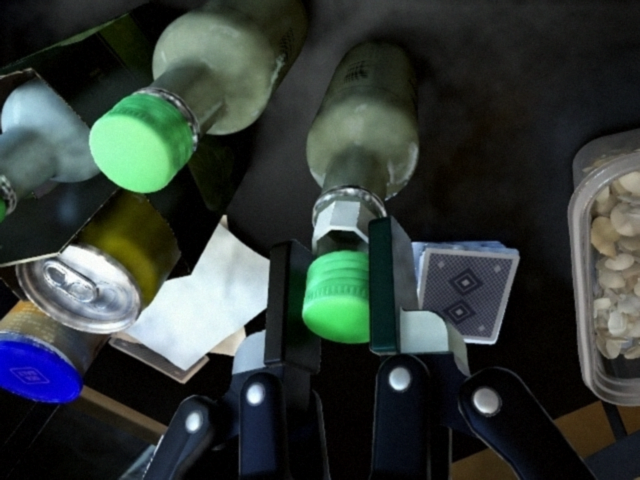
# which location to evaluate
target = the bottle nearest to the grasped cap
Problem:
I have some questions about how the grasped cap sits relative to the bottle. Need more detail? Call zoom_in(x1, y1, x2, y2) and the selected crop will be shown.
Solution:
zoom_in(270, 180, 450, 360)
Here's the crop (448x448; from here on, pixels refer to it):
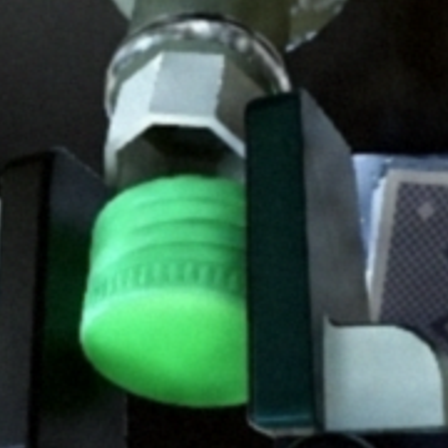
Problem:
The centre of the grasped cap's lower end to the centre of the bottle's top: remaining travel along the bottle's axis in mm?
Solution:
7.1 mm
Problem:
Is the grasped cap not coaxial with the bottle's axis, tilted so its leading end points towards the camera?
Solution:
yes
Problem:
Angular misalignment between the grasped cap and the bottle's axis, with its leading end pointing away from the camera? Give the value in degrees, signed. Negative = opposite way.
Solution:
-12
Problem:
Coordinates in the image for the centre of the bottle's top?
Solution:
(180, 178)
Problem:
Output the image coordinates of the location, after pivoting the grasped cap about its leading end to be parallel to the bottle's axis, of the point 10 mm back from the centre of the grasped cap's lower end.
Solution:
(191, 291)
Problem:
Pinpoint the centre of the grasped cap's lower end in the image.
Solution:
(201, 234)
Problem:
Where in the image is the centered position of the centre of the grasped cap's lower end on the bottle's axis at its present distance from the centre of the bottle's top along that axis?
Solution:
(173, 214)
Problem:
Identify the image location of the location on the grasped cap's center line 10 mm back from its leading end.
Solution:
(194, 303)
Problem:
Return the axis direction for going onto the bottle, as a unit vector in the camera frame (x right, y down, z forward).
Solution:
[0.16, -0.60, 0.78]
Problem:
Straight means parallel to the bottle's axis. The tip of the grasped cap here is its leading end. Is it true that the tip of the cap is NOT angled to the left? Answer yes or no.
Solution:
no
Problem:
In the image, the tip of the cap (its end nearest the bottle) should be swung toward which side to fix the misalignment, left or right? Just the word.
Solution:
right
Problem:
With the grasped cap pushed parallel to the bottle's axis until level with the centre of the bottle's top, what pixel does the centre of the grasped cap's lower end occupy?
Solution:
(207, 197)
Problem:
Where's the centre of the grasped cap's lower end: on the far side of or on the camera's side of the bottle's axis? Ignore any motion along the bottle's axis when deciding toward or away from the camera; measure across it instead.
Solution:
far side
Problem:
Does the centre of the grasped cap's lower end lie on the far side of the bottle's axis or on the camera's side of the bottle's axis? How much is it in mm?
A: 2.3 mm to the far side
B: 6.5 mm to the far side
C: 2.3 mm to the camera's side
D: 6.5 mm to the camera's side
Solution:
A
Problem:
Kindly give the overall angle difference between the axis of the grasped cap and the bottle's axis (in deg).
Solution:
12
